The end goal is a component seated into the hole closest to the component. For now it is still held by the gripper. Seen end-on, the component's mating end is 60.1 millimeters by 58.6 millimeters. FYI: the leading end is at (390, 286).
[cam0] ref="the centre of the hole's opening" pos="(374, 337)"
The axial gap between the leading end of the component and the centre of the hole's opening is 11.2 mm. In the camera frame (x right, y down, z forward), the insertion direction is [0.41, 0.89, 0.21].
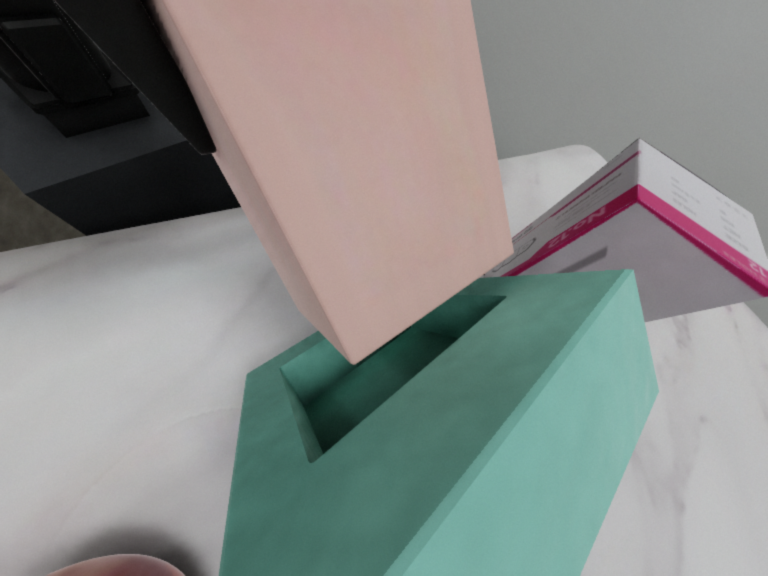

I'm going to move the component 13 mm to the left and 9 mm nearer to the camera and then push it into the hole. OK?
Not yet. Tilt the component's back end 2.9° to the left and 7.4° further from the camera, pivoting on its leading end. Then make that move, and slide it straight in.

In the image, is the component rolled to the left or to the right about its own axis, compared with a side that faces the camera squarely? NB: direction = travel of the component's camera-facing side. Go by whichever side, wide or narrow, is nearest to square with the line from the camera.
Right
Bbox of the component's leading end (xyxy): [299, 253, 515, 369]
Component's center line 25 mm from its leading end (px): (365, 220)
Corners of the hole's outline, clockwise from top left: (279, 367), (396, 293), (508, 295), (308, 469)
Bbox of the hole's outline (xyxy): [279, 293, 508, 469]
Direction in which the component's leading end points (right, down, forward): [0.35, 0.88, 0.33]
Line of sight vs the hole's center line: 68.1°
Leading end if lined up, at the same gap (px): (359, 308)
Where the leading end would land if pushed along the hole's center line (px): (403, 313)
